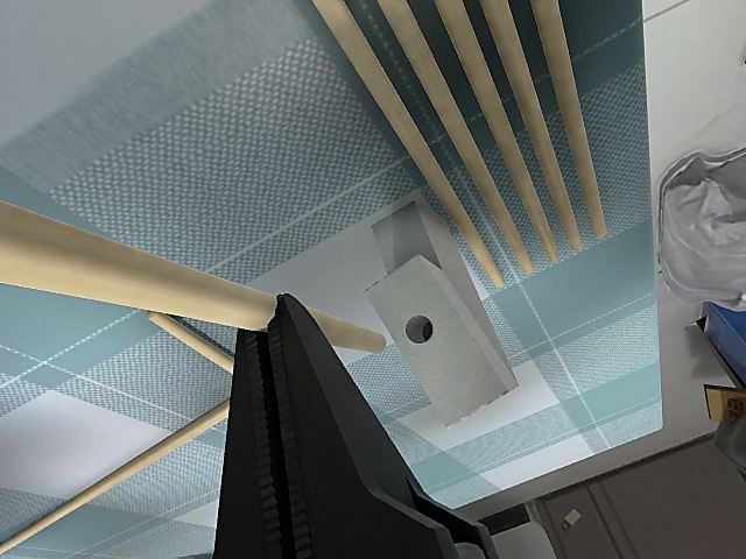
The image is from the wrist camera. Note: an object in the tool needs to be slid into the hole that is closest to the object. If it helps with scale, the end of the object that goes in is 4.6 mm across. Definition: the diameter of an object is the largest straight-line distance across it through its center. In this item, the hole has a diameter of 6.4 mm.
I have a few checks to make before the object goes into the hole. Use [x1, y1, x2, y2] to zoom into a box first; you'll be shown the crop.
[290, 260, 470, 440]
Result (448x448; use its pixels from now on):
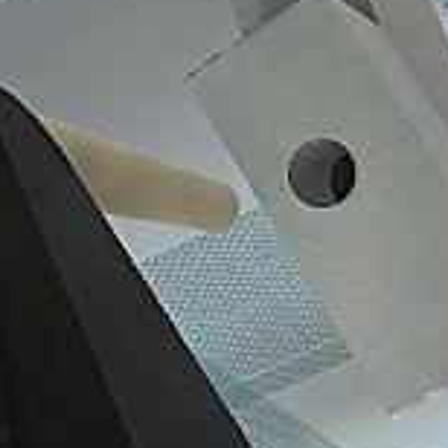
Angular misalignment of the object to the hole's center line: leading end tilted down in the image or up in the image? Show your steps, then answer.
Leading end at (218, 207)
20 mm back along its center line: (121, 181)
If it were straight, that would be at (127, 200)
The difference has a component of 18.6 px up in the image
At about 14.71 px/mm, that's 18.6 / 14.71 = 1.3 mm
Its rear end leans asin(1.3 / 20) = 4° that way, so its leading end points down in the image
=> down
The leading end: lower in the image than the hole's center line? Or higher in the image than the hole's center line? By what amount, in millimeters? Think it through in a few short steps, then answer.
Leading end at (218, 207), hole at (321, 173)
Gap along the axis ≈ 16.9 mm
Pushed straight in, it lands at (275, 212)
Its miss has a component of 38.4 px down in the image
Scale that way ≈ 10.9 px/mm
Offset = 38.4 / 10.9 = 3.5 mm
=> lower, 3.5 mm
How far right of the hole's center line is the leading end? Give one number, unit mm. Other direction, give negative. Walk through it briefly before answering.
Leading end at (218, 207), hole at (321, 173)
Gap along the axis ≈ 16.9 mm
Pushed straight in, it lands at (275, 212)
Its miss has a component of 46.8 px left
Scale that way ≈ 10.58 px/mm
Offset = 46.8 / 10.58 = 4.4 mm
=> -4.4
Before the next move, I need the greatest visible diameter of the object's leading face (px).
51 px
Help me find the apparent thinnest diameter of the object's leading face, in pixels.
48 px
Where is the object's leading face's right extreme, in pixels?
(242, 207)
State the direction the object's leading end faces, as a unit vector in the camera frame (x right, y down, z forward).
[0.34, 0.19, 0.92]
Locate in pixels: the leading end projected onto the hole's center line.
(270, 163)
